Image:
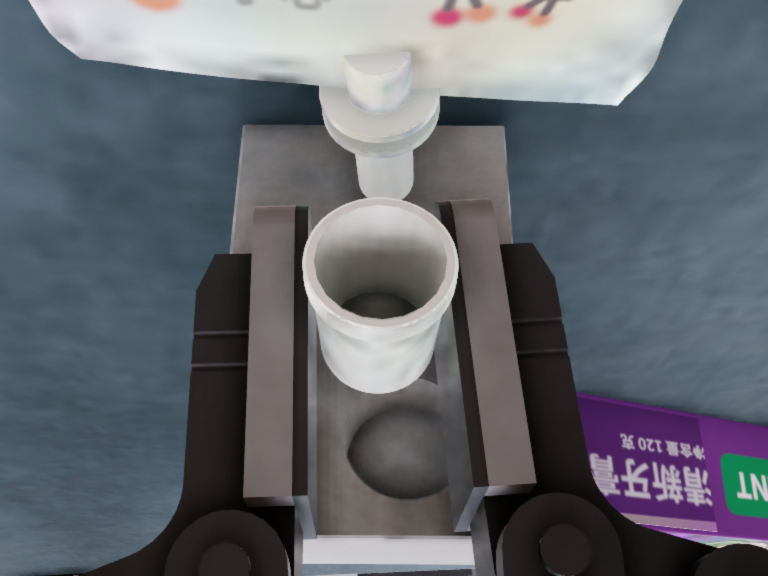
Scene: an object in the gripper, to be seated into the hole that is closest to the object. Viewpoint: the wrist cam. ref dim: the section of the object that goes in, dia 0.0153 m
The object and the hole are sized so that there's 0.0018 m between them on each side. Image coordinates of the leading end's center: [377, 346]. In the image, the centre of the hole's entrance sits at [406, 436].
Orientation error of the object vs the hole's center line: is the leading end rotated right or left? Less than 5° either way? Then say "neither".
neither
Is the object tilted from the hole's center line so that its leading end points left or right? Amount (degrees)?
1° left
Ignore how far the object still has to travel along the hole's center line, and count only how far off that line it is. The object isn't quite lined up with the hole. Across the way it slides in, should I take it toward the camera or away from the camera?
toward
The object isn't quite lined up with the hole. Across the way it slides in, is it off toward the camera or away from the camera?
away
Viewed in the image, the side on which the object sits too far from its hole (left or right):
Left
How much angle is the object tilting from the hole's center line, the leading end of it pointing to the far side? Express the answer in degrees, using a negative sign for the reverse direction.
-1
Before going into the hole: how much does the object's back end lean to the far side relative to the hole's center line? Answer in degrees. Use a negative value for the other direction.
1
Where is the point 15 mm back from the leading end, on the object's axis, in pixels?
[379, 290]
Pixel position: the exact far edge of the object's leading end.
[379, 297]
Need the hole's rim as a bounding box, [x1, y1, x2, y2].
[343, 377, 470, 499]
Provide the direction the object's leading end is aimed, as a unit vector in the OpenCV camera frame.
[-0.02, 0.49, 0.87]
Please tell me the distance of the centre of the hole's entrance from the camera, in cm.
13.3 cm
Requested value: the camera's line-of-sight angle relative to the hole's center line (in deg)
19
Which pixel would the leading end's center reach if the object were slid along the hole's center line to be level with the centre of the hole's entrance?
[378, 402]
